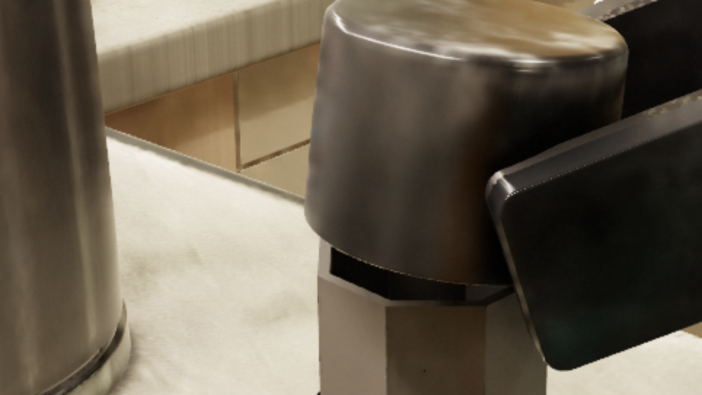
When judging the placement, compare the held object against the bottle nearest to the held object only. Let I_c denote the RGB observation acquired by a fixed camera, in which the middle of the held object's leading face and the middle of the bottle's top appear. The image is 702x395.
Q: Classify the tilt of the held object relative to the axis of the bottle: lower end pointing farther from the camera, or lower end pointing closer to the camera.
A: closer

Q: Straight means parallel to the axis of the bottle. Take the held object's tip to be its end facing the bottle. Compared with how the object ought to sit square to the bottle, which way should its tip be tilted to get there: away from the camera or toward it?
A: Away from the camera

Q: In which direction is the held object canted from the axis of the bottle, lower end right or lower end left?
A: left

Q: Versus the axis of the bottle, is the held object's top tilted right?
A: yes

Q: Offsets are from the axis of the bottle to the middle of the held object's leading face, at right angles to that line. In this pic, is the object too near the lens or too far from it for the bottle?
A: Too near
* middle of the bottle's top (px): (431, 255)
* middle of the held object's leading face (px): (451, 229)
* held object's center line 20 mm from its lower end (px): (473, 58)
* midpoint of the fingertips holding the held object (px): (462, 210)
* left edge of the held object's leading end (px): (301, 210)
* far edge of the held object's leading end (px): (449, 180)
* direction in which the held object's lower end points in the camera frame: [-0.08, 0.95, 0.29]
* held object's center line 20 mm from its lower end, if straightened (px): (452, 60)
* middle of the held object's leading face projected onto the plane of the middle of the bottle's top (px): (450, 279)
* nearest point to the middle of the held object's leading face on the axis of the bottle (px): (431, 206)
